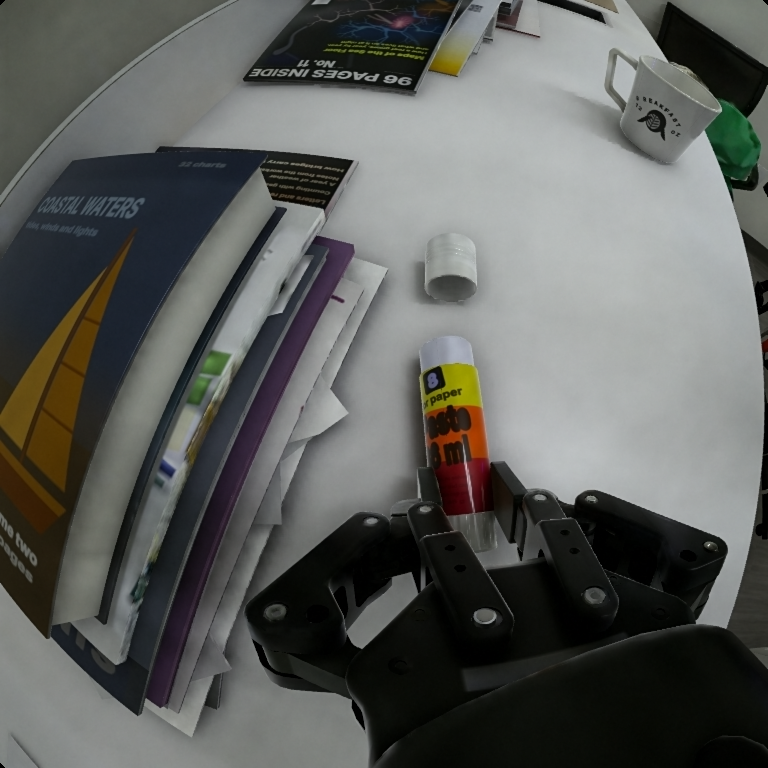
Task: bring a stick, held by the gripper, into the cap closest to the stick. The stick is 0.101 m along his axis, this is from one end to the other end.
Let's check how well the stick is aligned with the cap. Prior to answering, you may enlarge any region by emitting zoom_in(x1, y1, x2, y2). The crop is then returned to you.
zoom_in(260, 210, 600, 550)
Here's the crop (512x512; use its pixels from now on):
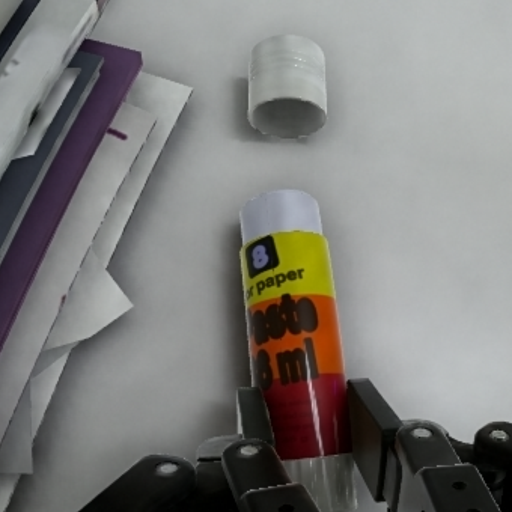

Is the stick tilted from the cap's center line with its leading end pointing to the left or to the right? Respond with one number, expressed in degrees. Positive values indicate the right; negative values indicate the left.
-8

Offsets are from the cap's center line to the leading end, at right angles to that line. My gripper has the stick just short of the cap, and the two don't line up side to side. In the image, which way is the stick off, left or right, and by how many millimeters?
Left, 3 mm

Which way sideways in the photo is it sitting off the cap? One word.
left

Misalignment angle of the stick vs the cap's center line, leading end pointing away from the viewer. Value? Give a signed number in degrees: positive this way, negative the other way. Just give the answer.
+1

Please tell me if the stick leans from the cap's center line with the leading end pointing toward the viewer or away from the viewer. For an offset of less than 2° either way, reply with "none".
none
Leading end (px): (278, 204)
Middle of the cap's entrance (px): (287, 118)
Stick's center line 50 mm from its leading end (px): (295, 349)
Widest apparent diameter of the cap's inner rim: 74 px
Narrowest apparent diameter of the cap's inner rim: 39 px
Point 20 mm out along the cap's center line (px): (287, 167)
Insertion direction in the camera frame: [0.08, -0.95, 0.29]
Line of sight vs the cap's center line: 58°
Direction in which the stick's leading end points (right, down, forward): [-0.06, -0.94, 0.33]
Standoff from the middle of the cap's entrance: 34 mm
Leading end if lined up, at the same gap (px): (287, 204)
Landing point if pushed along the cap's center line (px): (279, 119)
